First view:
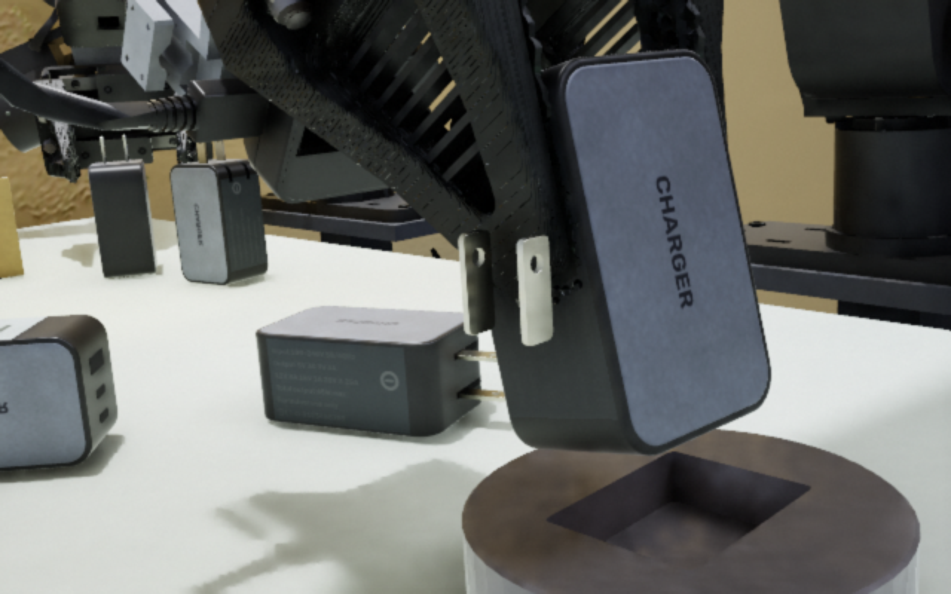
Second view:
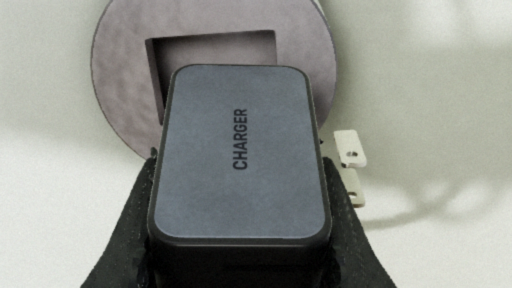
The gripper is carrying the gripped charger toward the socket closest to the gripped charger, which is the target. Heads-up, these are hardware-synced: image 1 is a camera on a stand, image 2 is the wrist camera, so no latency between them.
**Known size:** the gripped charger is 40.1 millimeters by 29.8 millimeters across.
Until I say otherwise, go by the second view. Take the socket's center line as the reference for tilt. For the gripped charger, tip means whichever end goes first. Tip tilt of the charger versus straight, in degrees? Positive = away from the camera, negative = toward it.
-12.3°
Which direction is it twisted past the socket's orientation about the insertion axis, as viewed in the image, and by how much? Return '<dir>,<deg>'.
clockwise,5.9
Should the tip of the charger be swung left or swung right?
It should be swung right.
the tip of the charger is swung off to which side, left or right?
left
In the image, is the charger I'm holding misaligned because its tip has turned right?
No
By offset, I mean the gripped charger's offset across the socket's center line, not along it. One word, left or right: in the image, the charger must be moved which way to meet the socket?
left
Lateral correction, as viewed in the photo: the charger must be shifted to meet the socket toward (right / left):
Left
